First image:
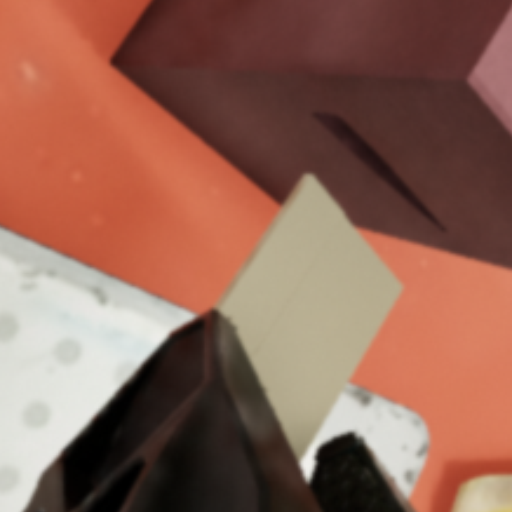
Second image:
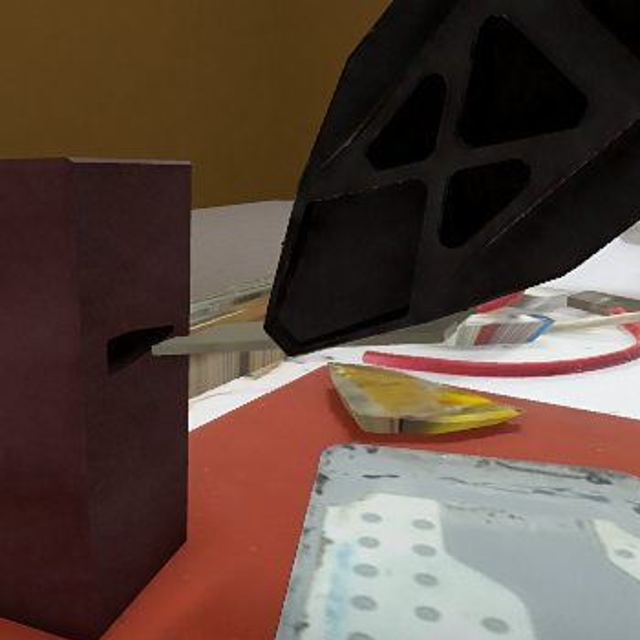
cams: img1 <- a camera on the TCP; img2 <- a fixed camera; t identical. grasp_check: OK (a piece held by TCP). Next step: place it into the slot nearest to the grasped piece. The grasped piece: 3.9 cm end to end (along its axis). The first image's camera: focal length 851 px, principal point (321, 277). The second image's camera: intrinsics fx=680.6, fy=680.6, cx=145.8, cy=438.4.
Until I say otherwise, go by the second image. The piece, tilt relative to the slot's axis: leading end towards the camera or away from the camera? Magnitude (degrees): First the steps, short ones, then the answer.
If it were straight, the piece would be seen about 67° from end-on
It's seen about 57° from end-on
Its back end leans 67 - 57 = 10° towards the camera, so its leading end points away from the camera
=> 10° away
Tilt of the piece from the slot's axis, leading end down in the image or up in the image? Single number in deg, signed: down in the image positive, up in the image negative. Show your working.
Leading end at (187, 337)
30 mm back along its center line: (386, 325)
If it were straight, that would be at (393, 357)
The difference has a component of 30.1 px up in the image
At about 7.81 px/mm, that's 30.1 / 7.81 = 3.9 mm
Its back end leans asin(3.9 / 30) = 7° that way, so its leading end points down in the image
=> 7
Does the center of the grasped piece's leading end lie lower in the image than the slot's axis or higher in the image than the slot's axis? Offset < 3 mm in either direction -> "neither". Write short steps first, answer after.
Leading end at (187, 337), slot at (143, 342)
Gap along the axis ≈ 7.8 mm
Pushed straight in, it lands at (141, 332)
Its miss has a component of 9.1 px up in the image
Scale that way ≈ 6.39 px/mm
Offset = 9.1 / 6.39 = 1.4 mm
=> neither
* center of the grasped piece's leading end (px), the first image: (358, 233)
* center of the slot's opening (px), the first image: (388, 176)
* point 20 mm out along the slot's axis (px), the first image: (296, 326)
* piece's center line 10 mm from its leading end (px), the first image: (312, 305)
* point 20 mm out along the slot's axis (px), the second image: (265, 354)
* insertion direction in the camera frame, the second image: [-0.89, -0.15, 0.42]
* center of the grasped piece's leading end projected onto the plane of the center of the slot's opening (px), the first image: (394, 174)
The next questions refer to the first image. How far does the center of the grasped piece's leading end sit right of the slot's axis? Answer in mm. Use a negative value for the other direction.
0.5
